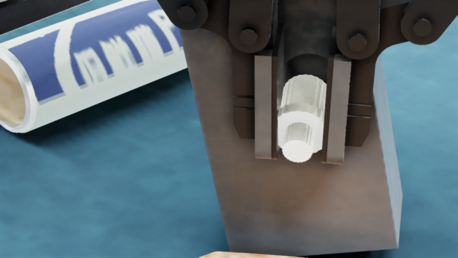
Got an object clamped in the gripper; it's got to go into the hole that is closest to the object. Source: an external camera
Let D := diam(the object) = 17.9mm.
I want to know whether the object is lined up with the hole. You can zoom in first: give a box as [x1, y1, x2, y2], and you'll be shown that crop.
[230, 0, 390, 160]
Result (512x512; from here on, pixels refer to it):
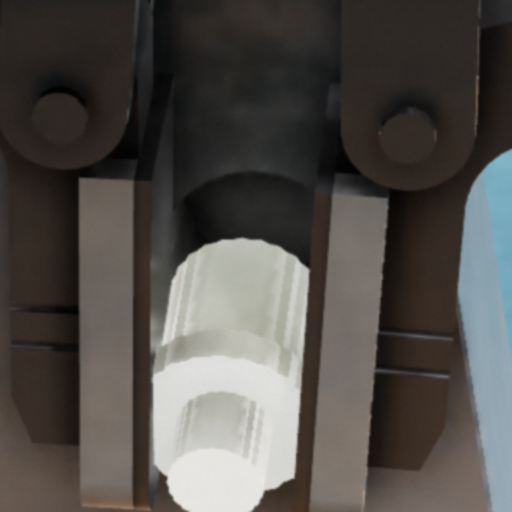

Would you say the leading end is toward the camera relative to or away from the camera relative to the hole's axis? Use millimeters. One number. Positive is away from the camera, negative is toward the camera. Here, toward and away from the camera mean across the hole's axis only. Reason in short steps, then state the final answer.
Leading end at [246, 292], hole at [255, 257]
Gap along the axis ≈ 3.7 mm
Pushed straight in, it lands at [250, 275]
Its miss has a component of 18.9 px away from the camera
Scale that way ≈ 9.05 px/mm
Offset = 18.9 / 9.05 = 2.1 mm
Answer: 2.1

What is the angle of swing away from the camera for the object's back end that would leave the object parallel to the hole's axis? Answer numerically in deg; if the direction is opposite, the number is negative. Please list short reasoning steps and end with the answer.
If it were straight, the object would be seen about 27° from end-on
It's seen about 40° from end-on
Its back end leans 40 - 27 = 13° away from the camera, so its leading end points toward the camera
Answer: -13

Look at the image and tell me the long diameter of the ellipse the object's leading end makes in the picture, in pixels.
151 px

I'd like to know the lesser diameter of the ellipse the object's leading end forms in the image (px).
114 px

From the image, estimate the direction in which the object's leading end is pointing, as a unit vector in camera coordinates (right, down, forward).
[0.15, -0.66, 0.73]

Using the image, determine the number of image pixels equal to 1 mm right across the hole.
10.1

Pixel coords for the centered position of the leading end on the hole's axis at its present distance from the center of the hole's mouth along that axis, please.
[251, 274]

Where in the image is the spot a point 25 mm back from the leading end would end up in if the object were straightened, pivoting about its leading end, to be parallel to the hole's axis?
[217, 413]
